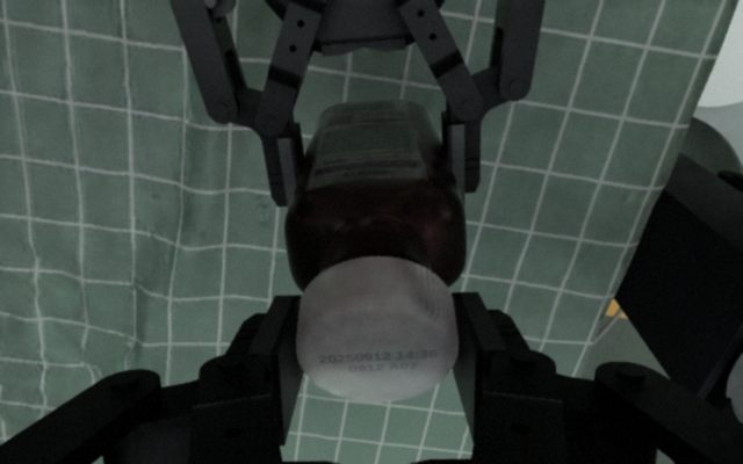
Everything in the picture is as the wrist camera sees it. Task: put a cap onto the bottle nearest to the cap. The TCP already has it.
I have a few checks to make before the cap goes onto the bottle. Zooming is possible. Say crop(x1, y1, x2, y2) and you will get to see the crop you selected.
crop(220, 160, 500, 440)
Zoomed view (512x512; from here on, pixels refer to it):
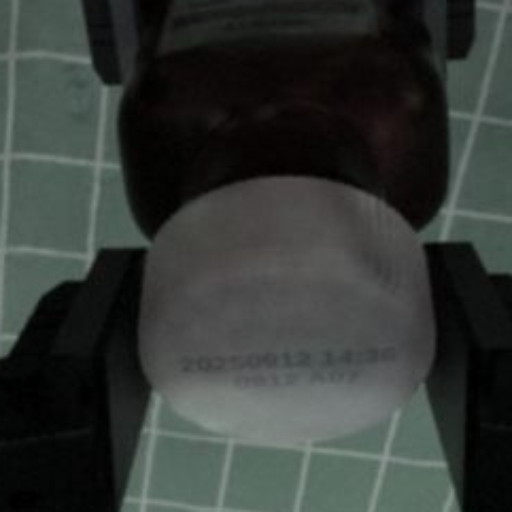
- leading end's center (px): (285, 277)
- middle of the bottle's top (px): (285, 258)
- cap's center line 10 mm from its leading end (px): (286, 331)
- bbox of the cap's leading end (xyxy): [144, 173, 426, 364]
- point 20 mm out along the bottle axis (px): (286, 338)
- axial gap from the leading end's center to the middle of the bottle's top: 9.3 mm
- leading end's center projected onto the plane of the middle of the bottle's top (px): (285, 243)

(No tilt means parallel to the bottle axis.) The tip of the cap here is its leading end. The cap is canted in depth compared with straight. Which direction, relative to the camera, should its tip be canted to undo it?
Away from the camera

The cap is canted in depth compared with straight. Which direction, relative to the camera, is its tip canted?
Toward the camera

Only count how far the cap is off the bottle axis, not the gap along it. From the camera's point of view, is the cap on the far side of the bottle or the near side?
The near side

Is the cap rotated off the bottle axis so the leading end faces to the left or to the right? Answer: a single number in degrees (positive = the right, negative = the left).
-0.2
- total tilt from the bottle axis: 14.1°
